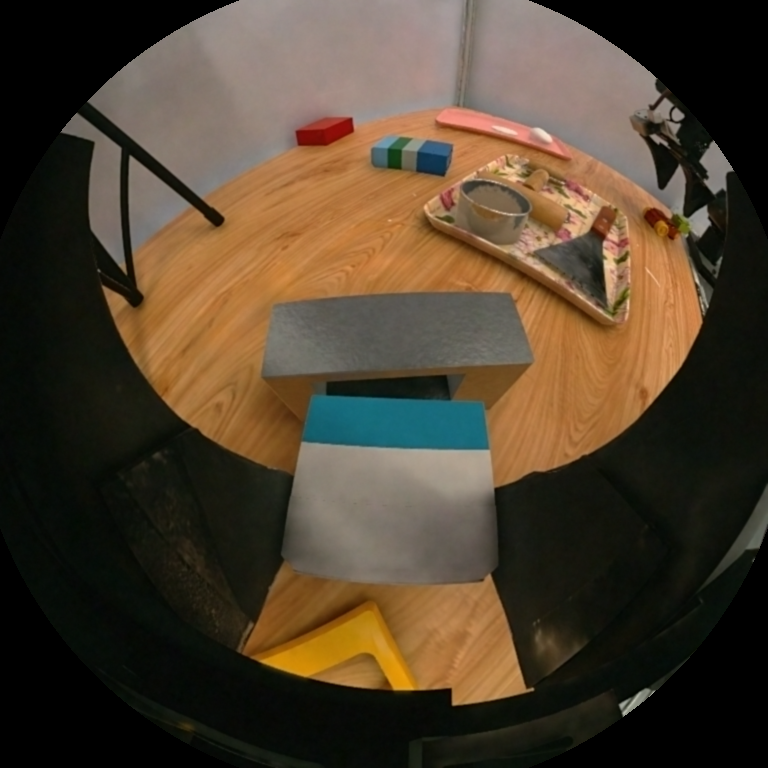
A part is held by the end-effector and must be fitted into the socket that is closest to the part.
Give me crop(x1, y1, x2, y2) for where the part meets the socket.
crop(190, 340, 550, 700)
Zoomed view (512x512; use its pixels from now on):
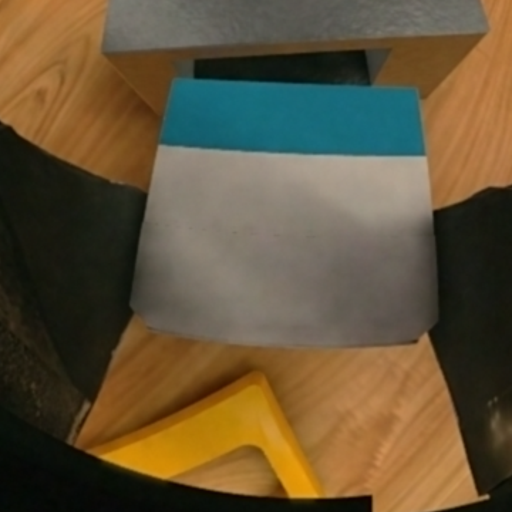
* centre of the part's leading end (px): [294, 114]
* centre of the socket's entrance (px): [282, 76]
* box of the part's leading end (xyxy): [172, 78, 417, 140]
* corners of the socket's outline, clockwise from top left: [169, 60], [393, 47], [370, 87], [193, 98]
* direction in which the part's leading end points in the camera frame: [0.06, -0.81, 0.59]
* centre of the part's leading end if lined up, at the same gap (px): [285, 124]
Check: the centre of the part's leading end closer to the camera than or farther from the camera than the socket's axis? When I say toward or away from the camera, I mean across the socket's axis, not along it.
closer
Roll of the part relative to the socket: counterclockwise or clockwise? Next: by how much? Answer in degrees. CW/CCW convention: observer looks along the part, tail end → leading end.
0.1 deg clockwise
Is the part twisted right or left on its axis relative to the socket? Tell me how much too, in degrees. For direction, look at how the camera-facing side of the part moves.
0.1 deg right
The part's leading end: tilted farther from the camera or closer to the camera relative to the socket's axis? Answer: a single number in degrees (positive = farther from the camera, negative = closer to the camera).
+12.4
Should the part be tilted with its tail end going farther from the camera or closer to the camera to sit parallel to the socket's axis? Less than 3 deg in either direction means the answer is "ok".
farther
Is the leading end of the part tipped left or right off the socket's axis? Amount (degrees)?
6.0 deg right
